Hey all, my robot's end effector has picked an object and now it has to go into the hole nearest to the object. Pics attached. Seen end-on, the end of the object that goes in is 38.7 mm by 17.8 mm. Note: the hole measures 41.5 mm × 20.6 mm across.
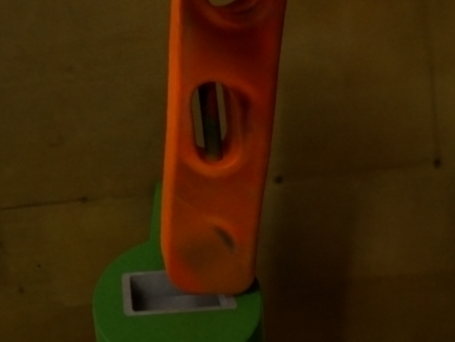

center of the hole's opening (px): [175, 289]
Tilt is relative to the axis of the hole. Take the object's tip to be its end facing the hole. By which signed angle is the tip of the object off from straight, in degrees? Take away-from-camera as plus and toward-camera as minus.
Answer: +2°
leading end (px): [204, 279]
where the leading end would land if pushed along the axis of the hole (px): [204, 284]
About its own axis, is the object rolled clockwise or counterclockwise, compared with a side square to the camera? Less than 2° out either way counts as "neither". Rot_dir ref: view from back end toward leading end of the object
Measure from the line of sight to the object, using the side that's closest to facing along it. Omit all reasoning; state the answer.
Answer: counterclockwise
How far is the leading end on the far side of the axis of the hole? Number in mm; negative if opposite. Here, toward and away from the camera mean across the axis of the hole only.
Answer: 2.0
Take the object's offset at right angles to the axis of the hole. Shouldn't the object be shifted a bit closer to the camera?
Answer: Yes
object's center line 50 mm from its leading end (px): [212, 174]
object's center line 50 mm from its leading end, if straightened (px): [195, 172]
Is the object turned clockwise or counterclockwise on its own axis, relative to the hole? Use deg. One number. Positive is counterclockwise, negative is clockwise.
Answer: 1
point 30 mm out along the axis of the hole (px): [169, 225]
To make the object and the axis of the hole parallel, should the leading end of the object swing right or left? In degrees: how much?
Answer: right, 8°
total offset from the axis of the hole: 12.9 mm
